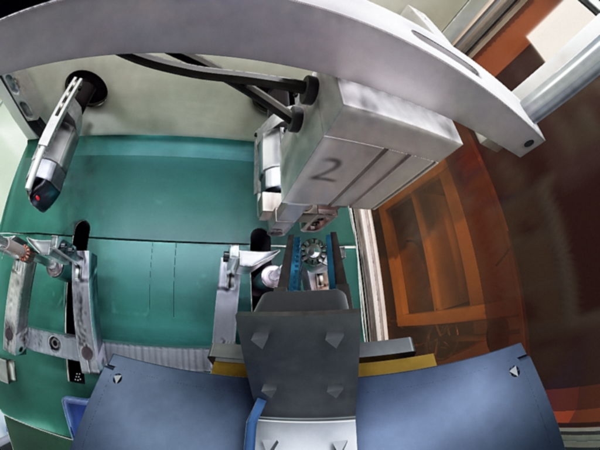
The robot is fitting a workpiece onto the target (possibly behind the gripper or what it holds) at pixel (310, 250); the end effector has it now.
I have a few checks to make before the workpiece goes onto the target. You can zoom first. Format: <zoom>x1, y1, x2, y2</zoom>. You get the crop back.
<zoom>260, 200, 360, 300</zoom>
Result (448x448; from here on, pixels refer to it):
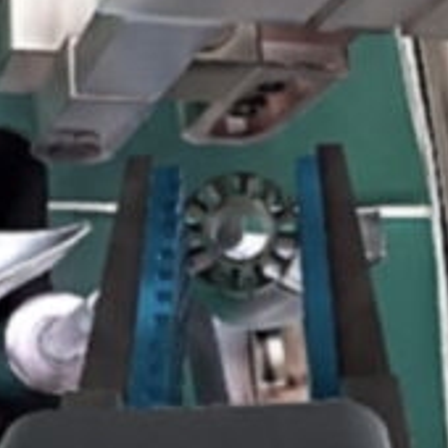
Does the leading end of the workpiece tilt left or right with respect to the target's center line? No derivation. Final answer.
right
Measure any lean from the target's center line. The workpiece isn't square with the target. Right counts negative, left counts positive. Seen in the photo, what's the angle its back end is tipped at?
23°
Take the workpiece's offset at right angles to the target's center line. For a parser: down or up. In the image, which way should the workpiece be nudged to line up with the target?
up
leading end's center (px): (241, 241)
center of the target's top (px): (226, 225)
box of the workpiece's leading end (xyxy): [184, 185, 298, 298]
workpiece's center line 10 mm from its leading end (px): (239, 231)
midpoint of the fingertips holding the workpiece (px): (238, 202)
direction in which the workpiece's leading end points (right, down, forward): [0.08, 0.25, 0.96]
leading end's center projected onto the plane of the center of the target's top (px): (230, 249)
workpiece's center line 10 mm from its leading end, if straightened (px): (267, 225)
